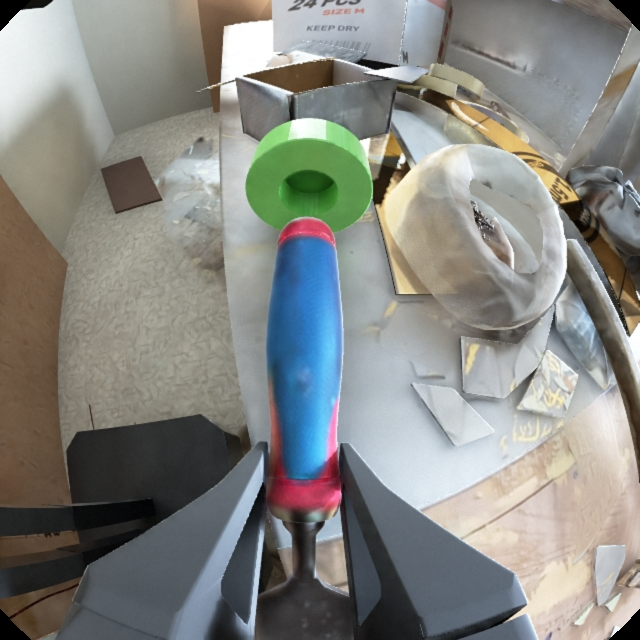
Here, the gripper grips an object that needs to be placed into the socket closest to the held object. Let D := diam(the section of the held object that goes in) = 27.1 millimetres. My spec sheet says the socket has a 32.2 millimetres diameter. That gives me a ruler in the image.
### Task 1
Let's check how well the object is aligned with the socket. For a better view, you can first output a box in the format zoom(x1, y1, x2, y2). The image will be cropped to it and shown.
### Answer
zoom(120, 80, 470, 430)
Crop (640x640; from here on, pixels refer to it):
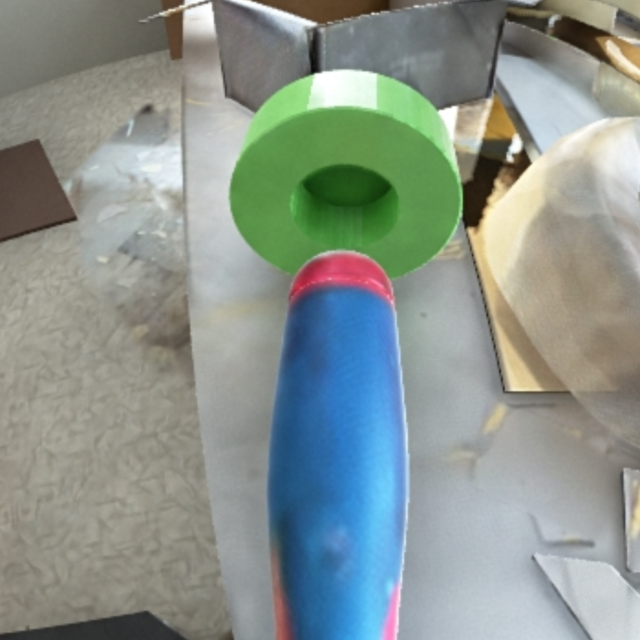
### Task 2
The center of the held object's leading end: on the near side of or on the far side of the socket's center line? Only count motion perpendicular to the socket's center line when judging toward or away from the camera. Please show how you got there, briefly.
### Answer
Leading end at [341, 275], socket at [345, 208]
Gap along the axis ≈ 29.9 mm
Pushed straight in, it lands at [345, 204]
Its miss has a component of 4.5 px to the near side
Scale that way ≈ 2.62 px/mm
Offset = 4.5 / 2.62 = 1.7 mm
Final answer: near side
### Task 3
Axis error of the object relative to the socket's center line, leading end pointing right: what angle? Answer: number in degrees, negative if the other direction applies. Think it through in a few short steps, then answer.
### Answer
Leading end at [341, 275]
50 mm back along its center line: [337, 458]
If it were straight, that would be at [333, 451]
The difference has a component of 4.8 px right
At about 4.82 px/mm, that's 4.8 / 4.82 = 1.0 mm
Its tail end leans asin(1.0 / 50) = 1° that way, so its leading end points left
Final answer: -1
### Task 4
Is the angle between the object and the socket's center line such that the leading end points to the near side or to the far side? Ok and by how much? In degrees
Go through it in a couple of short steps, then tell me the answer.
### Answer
Leading end at [341, 275]
50 mm back along its center line: [337, 458]
If it were straight, that would be at [333, 451]
The difference has a component of 6.9 px to the far side
At about 2.09 px/mm, that's 6.9 / 2.09 = 3.3 mm
Its tail end leans asin(3.3 / 50) = 4° that way, so its leading end points to the near side
Final answer: near side, 4°
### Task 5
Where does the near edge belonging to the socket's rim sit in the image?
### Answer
[347, 164]
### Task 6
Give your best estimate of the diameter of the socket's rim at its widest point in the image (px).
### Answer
110 px
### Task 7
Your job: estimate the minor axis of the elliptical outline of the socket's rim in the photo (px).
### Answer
84 px
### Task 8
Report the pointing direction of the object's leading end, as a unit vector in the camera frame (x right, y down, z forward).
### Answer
[0.00, -0.92, 0.40]
